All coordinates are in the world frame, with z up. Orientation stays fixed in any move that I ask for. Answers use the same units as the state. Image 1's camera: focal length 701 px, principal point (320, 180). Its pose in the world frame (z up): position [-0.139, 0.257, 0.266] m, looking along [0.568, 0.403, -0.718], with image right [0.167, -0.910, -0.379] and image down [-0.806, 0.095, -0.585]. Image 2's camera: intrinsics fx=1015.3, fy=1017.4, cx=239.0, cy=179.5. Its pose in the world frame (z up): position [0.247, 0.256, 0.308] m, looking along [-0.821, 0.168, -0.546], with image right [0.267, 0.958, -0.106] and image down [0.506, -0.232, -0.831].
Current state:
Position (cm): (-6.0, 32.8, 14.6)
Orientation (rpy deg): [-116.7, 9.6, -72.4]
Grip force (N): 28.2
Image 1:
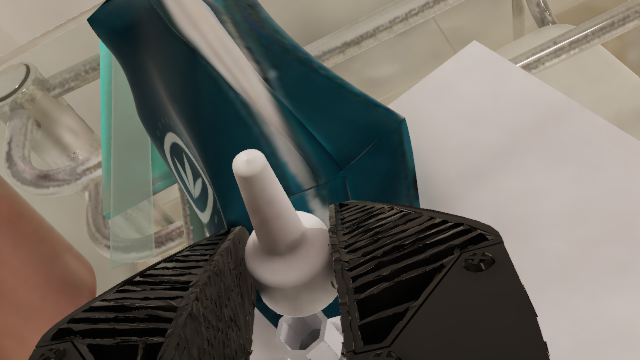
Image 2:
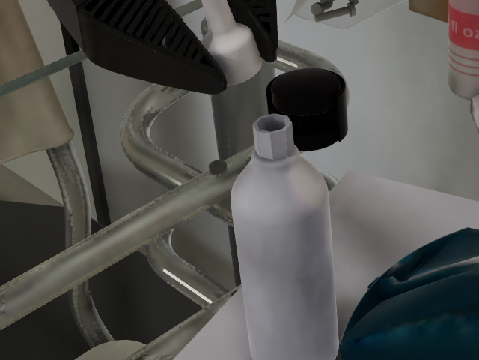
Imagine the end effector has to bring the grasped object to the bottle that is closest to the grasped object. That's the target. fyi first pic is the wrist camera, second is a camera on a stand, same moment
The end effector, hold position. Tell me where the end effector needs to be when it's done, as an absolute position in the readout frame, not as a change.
(-6.0, 32.8, 14.6)
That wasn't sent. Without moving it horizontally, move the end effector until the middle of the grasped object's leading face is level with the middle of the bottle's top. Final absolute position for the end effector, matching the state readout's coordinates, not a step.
(-6.0, 32.8, 12.1)
